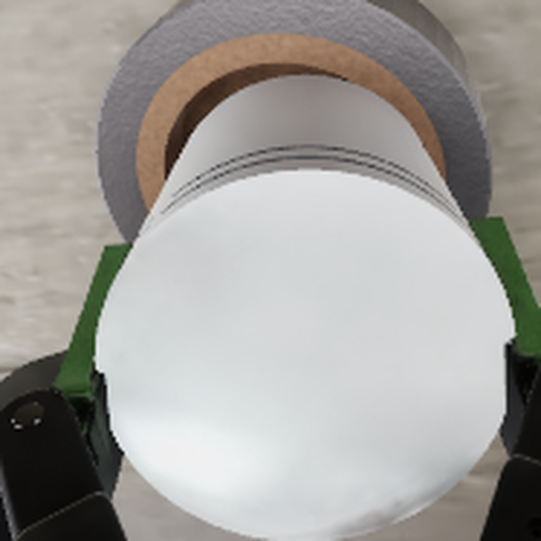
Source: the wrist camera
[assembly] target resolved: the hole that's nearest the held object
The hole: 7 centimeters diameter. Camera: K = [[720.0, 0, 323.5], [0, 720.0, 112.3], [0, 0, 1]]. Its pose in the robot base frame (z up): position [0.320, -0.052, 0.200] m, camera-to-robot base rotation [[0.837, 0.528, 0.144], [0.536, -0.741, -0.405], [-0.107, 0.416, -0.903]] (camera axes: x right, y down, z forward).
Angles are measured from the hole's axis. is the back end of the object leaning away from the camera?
no

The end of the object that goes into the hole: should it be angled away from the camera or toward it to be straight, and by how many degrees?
Toward the camera, 12.1°

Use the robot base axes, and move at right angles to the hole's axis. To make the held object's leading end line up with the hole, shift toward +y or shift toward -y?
-y

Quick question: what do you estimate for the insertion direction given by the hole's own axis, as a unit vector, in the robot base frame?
[0.00, 0.00, -1.00]

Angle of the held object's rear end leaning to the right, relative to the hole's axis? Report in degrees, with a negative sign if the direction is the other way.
5.2

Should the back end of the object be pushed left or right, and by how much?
Left, 5.2°

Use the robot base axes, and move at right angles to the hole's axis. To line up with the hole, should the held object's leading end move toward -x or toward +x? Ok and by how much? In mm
-x, 5 mm

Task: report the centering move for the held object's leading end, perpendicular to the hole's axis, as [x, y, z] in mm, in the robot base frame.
[-5.3, -2.8, 0.0]

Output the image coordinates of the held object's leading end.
x=304, y=203

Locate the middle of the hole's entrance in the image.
x=288, y=181

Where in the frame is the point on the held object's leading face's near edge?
x=336, y=78

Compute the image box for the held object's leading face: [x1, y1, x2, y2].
[172, 75, 434, 320]

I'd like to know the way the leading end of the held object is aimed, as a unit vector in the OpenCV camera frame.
[-0.03, -0.25, 0.97]

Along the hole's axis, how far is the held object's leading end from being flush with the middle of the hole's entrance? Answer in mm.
10 mm

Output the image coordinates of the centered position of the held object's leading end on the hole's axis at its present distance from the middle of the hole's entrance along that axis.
x=282, y=200

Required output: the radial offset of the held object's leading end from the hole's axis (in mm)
6 mm
